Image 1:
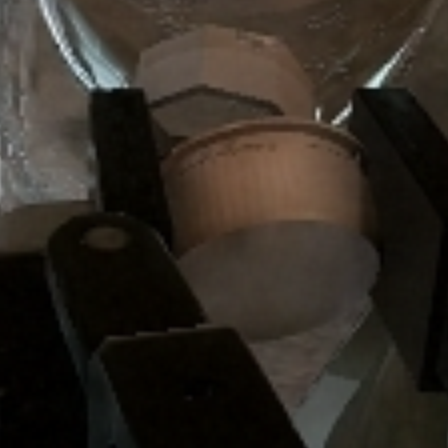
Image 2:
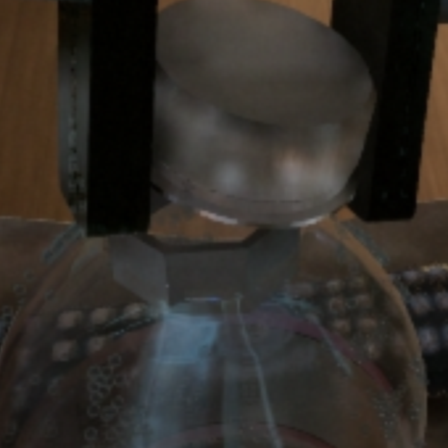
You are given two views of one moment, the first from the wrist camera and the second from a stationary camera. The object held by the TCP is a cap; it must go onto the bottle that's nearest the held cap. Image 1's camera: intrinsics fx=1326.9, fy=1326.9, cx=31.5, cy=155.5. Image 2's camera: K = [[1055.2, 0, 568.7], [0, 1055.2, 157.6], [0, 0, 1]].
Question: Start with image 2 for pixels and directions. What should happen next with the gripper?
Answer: Tilt the cap's back end 15 deg to the left, pivoting on its leading end. Move the cap 0.005 m to the left and 0.001 m toward the viewer. Then guide it straight on.
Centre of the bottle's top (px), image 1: (211, 153)
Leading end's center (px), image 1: (250, 193)
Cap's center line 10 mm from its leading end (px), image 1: (266, 258)
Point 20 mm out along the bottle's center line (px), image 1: (199, 278)
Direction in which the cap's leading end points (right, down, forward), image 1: [-0.09, -0.78, 0.62]
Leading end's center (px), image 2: (244, 147)
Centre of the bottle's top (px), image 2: (203, 188)
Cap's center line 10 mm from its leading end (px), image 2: (263, 86)
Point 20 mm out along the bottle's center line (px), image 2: (195, 60)
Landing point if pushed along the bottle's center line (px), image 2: (245, 181)
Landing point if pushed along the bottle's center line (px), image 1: (252, 158)

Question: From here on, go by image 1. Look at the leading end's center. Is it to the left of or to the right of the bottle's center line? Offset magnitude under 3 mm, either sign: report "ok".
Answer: Right

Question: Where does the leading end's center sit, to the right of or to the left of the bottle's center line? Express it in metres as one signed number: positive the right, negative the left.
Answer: 0.005
